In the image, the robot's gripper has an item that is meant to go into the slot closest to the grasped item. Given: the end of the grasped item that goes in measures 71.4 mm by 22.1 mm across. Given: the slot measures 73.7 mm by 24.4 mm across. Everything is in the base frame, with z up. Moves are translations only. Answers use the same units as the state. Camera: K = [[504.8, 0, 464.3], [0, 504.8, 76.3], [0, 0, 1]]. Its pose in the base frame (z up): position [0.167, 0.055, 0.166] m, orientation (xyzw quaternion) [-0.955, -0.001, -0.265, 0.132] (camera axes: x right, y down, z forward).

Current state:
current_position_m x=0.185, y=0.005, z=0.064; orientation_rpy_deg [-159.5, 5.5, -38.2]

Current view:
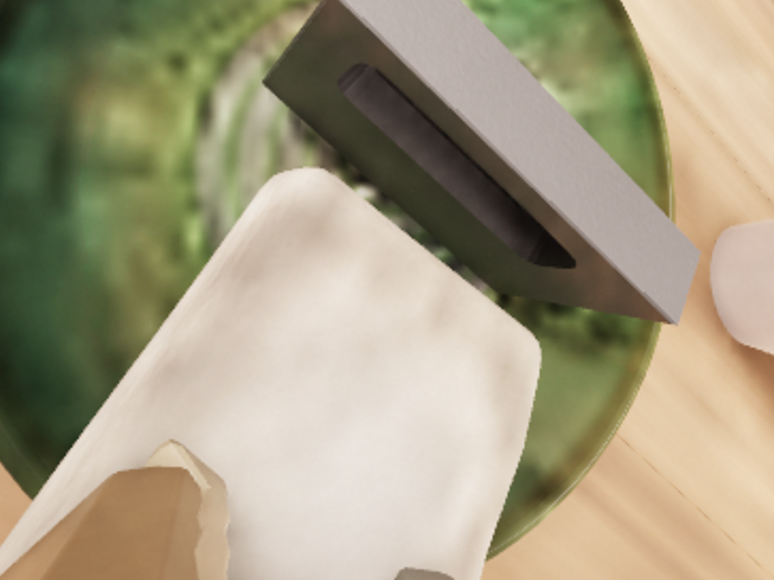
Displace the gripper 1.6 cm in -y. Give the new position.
x=0.185, y=-0.011, z=0.064
